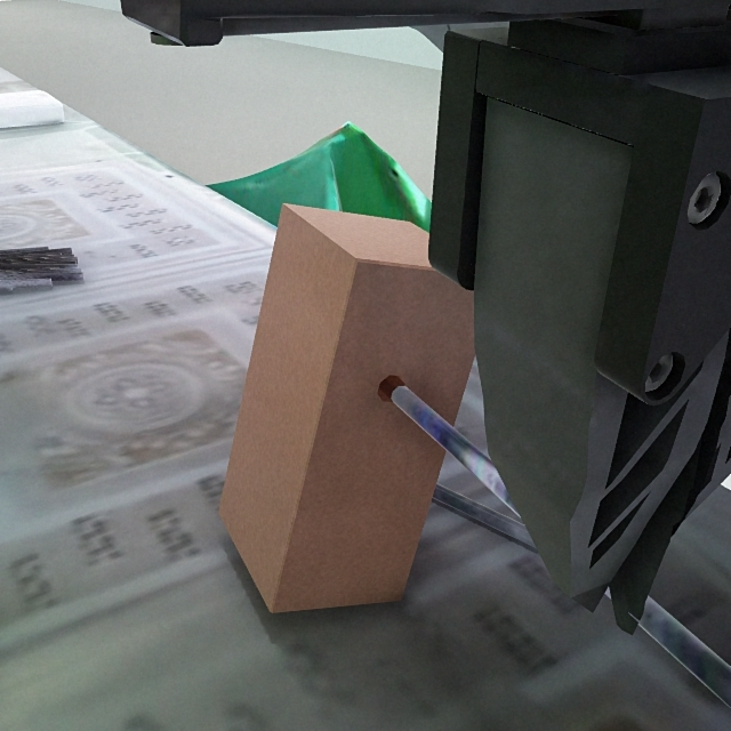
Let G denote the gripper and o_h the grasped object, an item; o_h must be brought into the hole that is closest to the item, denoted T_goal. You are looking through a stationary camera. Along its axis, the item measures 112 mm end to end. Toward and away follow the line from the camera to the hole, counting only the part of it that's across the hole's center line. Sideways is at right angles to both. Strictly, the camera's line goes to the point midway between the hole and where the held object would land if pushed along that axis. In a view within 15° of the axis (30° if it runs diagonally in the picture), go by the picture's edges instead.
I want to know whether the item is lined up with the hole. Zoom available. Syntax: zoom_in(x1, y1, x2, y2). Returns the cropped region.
zoom_in(360, 350, 480, 470)
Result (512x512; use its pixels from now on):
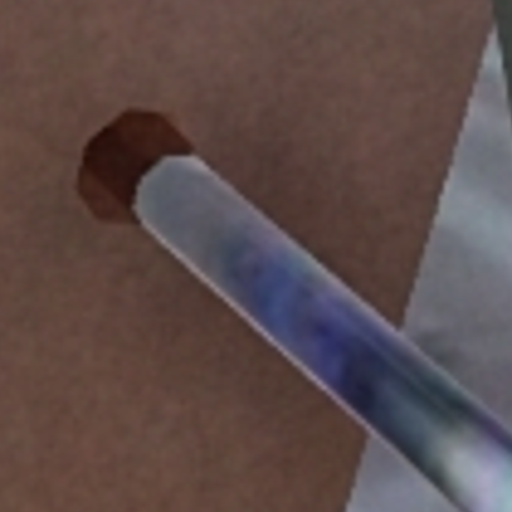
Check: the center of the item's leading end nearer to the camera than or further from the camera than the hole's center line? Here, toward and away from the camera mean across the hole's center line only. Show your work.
Leading end at [170, 192], hole at [134, 166]
Gap along the axis ≈ 1.6 mm
Pushed straight in, it lands at [156, 179]
Its miss has a component of 24.8 px further from the camera
Scale that way ≈ 14.35 px/mm
Offset = 24.8 / 14.35 = 1.7 mm
Final answer: Further
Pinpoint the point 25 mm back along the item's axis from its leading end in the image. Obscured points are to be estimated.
[436, 427]
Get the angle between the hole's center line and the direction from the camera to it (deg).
38°
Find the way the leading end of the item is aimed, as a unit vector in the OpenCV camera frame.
[-0.50, -0.44, 0.75]
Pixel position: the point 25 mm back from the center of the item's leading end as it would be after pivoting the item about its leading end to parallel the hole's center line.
[402, 415]
